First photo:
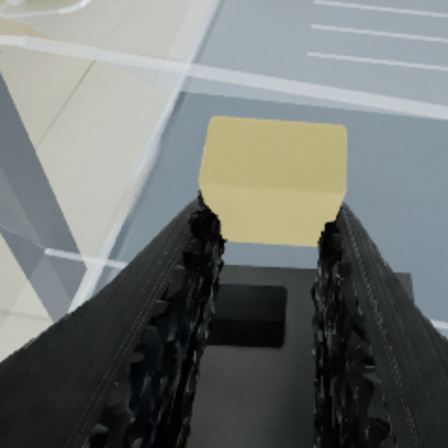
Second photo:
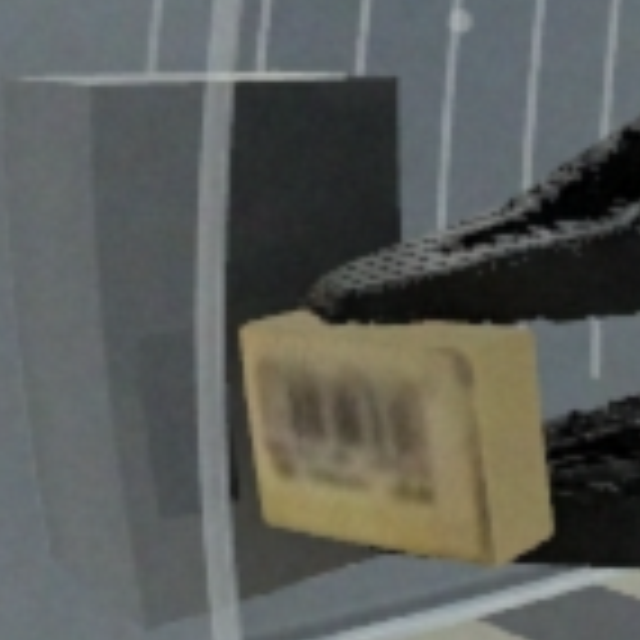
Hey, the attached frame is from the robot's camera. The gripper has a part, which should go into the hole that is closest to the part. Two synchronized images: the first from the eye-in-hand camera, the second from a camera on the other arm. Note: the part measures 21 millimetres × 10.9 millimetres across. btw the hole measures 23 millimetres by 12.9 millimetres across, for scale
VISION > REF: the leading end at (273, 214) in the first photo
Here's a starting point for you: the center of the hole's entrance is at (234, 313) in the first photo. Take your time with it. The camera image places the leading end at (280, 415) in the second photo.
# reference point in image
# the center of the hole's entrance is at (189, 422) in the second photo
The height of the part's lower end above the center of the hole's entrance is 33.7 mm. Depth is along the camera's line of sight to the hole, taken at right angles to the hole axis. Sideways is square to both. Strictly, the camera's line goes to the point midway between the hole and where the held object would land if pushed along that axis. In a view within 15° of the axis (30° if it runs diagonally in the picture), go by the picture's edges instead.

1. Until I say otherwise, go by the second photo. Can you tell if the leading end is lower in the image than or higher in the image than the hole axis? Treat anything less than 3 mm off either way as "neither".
higher
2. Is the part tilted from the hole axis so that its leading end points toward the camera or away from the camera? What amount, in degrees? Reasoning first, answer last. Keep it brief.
Leading end at (280, 415)
30 mm back along its center line: (499, 446)
If it were straight, that would be at (443, 476)
The difference has a component of 52.7 px away from the camera
At about 8.12 px/mm, that's 52.7 / 8.12 = 6.5 mm
Its back end leans asin(6.5 / 30) = 13° that way, so its leading end points toward the camera
=> 13° toward
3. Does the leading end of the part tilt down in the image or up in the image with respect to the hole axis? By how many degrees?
9° down
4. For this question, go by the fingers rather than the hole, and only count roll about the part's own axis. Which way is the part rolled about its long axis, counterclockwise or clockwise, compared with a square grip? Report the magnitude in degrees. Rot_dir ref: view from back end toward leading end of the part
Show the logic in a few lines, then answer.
Across its leading end, its midline runs from (270, 314) to (294, 512)
Square in the fingers, that would run from (270, 314) to (294, 512)
So it's rolled about 0°
=> 0°
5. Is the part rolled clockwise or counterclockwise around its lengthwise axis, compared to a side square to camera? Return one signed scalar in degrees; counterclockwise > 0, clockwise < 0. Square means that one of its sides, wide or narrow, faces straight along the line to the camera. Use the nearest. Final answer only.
18
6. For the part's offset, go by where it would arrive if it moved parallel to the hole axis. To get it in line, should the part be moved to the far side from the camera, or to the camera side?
To the far side from the camera, 8.0 mm.
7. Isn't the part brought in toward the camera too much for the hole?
Yes
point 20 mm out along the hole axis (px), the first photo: (230, 270)
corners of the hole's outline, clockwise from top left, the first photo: (189, 282), (287, 286), (283, 348), (177, 343)
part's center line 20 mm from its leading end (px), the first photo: (274, 180)
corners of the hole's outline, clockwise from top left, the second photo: (136, 337), (221, 323), (241, 501), (159, 522)
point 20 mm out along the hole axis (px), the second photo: (263, 456)
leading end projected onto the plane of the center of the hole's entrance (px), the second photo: (152, 361)
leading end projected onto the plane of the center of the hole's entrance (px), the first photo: (273, 294)
